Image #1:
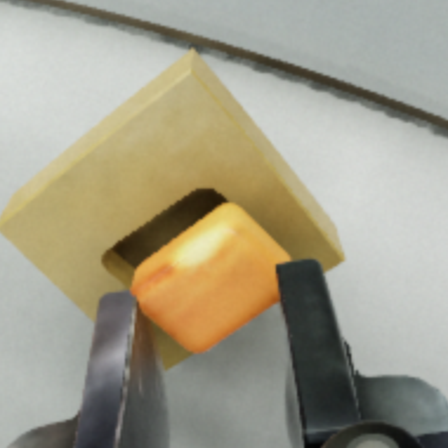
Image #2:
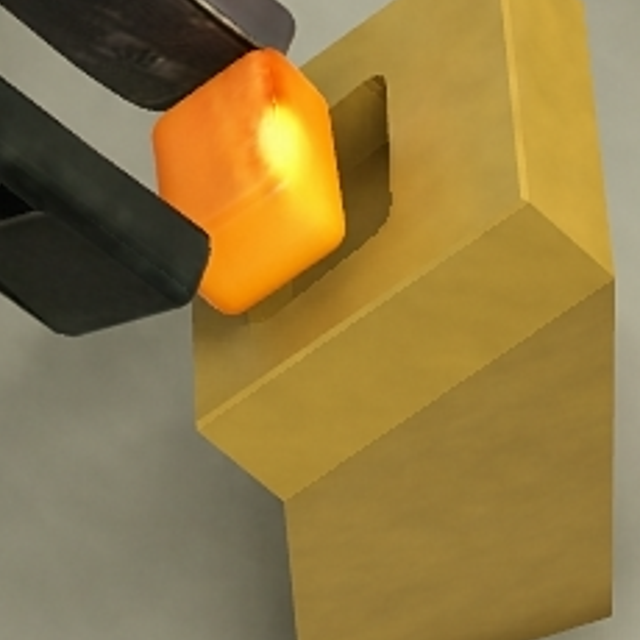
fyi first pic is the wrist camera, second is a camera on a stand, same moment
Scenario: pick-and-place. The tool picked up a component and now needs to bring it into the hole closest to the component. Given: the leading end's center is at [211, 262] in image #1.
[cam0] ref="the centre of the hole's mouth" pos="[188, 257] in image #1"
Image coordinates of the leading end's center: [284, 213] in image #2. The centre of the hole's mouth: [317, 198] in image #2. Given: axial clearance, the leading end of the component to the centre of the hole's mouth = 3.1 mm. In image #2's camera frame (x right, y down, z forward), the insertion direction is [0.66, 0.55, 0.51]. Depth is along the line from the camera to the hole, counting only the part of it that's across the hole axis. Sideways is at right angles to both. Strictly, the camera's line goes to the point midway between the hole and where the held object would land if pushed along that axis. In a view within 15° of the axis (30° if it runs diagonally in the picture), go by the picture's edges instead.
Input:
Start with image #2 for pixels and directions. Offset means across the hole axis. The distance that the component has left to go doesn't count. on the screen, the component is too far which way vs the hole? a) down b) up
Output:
a
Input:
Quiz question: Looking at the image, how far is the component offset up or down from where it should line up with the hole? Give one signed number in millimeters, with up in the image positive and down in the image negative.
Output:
-3 mm
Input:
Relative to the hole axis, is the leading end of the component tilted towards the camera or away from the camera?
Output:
away
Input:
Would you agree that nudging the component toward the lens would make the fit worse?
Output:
Yes
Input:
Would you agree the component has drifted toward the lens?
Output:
Yes
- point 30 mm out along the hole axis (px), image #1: [181, 367]
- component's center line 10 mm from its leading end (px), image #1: [214, 286]
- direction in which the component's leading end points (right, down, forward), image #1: [0.01, -0.43, 0.90]
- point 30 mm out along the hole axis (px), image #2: [117, 26]
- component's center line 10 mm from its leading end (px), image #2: [226, 161]
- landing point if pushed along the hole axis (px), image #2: [305, 230]
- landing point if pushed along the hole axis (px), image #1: [211, 253]
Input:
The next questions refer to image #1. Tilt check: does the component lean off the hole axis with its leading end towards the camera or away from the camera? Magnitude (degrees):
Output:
away, 9 degrees
